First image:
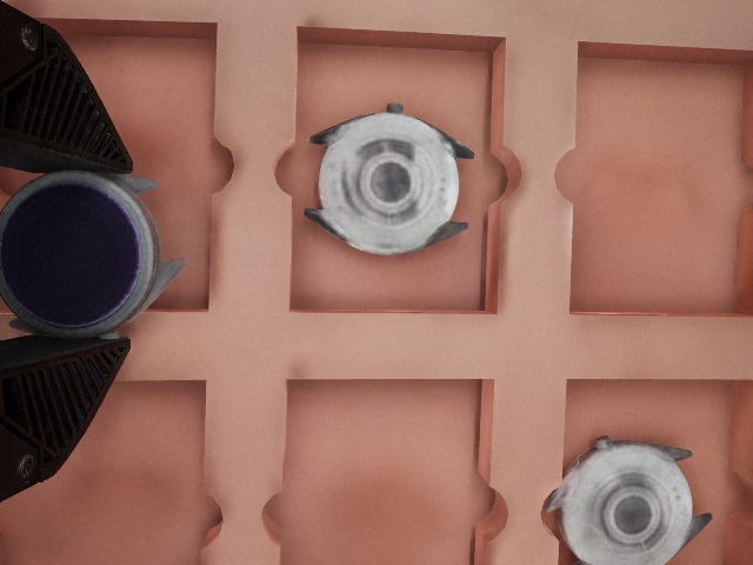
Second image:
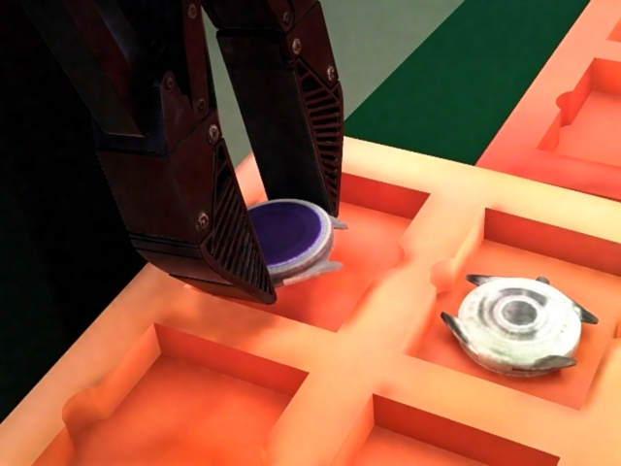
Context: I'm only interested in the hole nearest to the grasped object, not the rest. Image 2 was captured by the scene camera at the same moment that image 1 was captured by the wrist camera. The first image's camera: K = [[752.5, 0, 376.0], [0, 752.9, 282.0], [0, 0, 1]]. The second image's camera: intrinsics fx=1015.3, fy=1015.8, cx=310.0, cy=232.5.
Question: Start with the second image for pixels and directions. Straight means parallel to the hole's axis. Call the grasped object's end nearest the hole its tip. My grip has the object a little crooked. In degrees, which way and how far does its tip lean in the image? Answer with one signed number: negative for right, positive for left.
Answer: -6°

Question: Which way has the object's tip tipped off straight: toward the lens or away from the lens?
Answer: Toward the lens, by 4°.

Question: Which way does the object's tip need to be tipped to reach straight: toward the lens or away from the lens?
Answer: Away from the lens, by 4°.

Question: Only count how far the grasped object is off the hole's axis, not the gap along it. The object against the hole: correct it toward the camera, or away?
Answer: away

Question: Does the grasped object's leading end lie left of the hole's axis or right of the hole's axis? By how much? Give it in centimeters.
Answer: 1.33 cm left

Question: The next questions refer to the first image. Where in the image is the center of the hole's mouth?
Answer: (103, 167)

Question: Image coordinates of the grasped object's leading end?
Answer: (87, 255)

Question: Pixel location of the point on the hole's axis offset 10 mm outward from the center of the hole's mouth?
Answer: (92, 162)

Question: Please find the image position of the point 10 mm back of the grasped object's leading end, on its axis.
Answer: (69, 254)

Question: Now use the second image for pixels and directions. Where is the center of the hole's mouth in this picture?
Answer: (312, 238)

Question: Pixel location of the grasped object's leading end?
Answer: (277, 255)

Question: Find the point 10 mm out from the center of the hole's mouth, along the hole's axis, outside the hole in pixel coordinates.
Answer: (310, 218)

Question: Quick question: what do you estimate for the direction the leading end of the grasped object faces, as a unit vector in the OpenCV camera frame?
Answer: [0.18, 0.78, 0.60]

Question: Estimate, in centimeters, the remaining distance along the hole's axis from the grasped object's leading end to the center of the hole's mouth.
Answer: 1.19 cm

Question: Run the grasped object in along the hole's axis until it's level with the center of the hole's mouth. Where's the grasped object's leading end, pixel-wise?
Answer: (280, 280)

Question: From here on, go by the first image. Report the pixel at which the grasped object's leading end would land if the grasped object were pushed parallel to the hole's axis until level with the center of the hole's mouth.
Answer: (100, 255)

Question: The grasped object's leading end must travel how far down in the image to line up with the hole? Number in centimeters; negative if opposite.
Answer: -2.37
